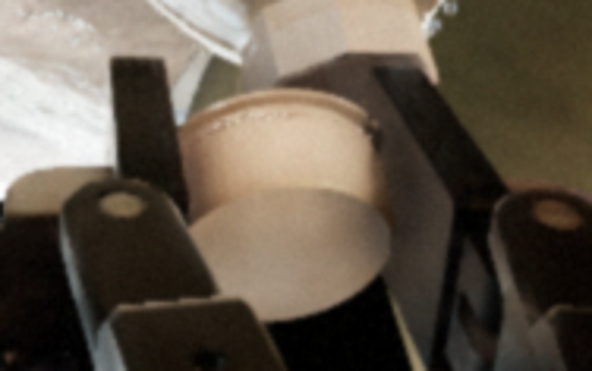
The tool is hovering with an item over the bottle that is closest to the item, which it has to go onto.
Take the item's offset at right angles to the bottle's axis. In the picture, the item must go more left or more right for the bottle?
More right
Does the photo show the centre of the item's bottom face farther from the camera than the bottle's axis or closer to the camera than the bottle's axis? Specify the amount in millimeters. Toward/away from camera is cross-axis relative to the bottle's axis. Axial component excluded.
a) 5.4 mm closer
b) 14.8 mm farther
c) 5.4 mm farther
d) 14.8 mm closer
a
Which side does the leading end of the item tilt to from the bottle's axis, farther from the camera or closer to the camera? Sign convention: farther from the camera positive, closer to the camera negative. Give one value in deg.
16
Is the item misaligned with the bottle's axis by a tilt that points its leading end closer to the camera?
No
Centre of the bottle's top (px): (345, 96)
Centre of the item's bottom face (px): (265, 169)
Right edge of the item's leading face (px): (384, 141)
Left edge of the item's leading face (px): (149, 196)
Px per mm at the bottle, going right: 7.6
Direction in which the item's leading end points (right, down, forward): [-0.08, -0.67, 0.74]
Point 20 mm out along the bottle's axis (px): (383, 237)
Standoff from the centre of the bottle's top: 9.9 mm
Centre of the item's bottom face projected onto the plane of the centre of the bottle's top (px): (249, 100)
